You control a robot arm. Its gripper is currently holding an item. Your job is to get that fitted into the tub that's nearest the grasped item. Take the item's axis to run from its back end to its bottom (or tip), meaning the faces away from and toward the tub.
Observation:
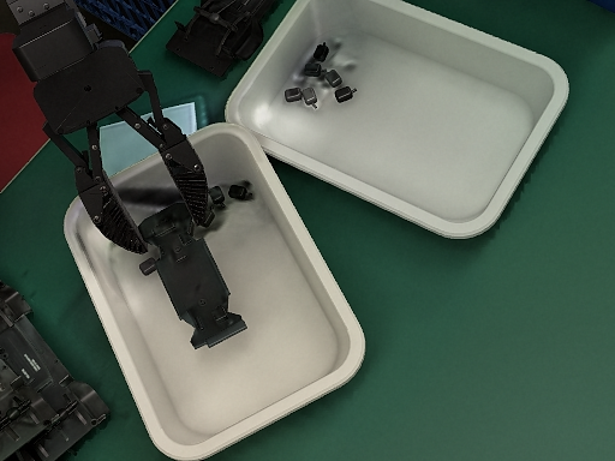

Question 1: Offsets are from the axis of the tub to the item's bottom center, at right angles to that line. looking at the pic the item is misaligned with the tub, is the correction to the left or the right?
to the right
